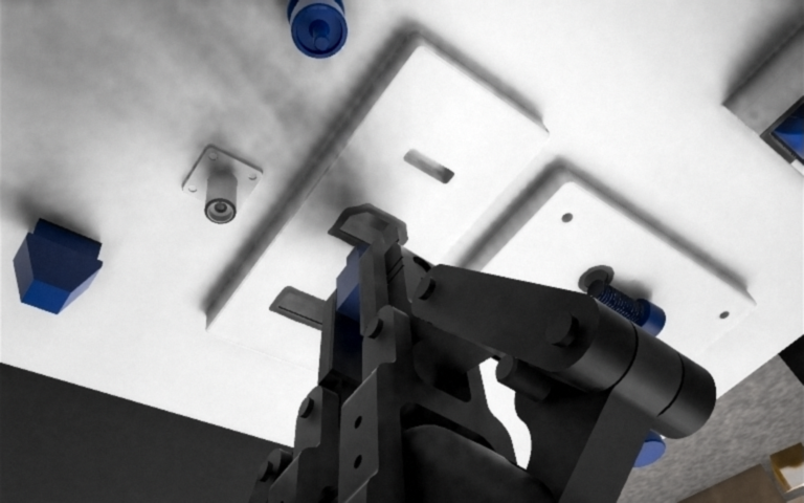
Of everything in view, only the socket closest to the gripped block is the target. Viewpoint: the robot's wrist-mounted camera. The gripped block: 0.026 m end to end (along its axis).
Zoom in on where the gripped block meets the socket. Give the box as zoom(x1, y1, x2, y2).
zoom(290, 170, 420, 300)
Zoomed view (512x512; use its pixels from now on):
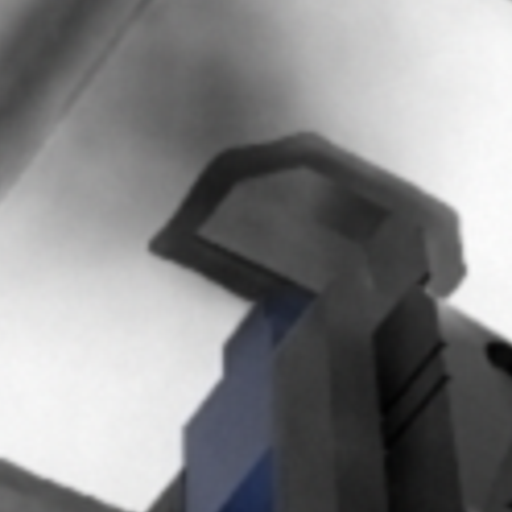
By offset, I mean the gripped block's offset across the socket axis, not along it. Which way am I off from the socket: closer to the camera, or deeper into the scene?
Deeper into the scene.
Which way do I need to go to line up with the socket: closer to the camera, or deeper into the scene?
Closer to the camera.
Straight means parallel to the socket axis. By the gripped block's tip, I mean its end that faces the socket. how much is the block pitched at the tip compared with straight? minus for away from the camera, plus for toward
-7°
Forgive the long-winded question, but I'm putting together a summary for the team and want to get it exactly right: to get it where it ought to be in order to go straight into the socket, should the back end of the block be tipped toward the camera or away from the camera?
Away
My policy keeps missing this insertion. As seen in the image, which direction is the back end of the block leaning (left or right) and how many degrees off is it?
Left, 4 degrees
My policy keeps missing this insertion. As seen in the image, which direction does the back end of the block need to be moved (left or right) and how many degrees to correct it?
Right, 4 degrees
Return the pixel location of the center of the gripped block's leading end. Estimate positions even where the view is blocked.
[338, 357]
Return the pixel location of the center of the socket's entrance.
[327, 243]
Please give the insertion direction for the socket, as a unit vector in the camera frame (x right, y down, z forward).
[-0.16, -0.62, 0.77]
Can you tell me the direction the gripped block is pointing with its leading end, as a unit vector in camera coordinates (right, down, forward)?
[-0.07, -0.54, 0.84]
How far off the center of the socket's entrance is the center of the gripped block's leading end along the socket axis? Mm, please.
5.1 mm
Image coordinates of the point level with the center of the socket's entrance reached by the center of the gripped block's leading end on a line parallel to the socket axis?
[329, 317]
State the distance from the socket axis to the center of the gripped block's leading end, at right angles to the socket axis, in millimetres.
7.3 mm
